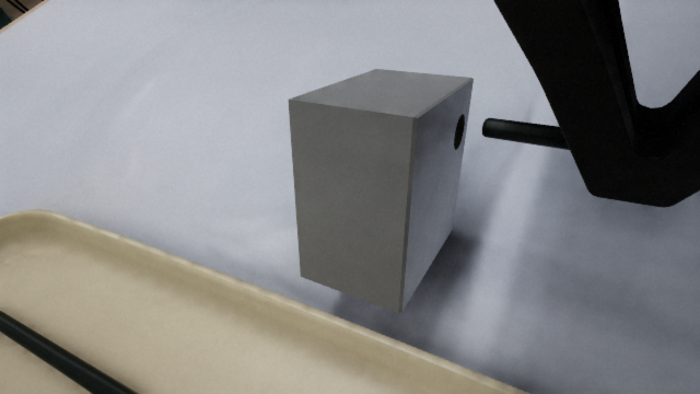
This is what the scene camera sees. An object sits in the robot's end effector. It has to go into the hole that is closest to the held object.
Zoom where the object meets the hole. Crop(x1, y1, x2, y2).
crop(410, 70, 530, 190)
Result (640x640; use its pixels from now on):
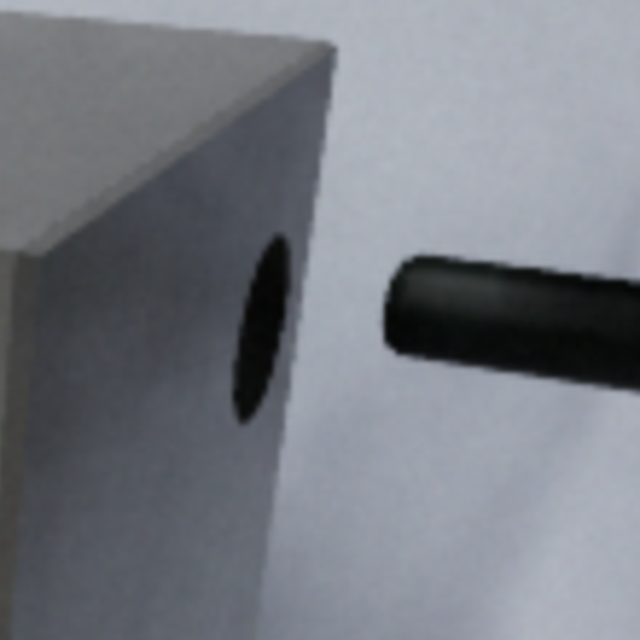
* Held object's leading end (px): [389, 302]
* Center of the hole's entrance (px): [262, 330]
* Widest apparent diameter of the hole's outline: 194 px
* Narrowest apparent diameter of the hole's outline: 42 px
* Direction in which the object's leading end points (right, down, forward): [-0.87, -0.22, 0.44]
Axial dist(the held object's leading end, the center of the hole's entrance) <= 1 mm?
No
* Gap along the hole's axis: 5.4 mm
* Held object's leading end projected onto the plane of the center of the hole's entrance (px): [263, 284]
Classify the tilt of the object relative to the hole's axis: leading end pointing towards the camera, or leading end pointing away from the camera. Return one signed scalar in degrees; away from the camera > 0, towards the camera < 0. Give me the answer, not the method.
1
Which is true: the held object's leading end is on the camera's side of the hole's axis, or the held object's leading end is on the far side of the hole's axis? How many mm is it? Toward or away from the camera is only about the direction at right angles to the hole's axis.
Camera's side, 1.5 mm
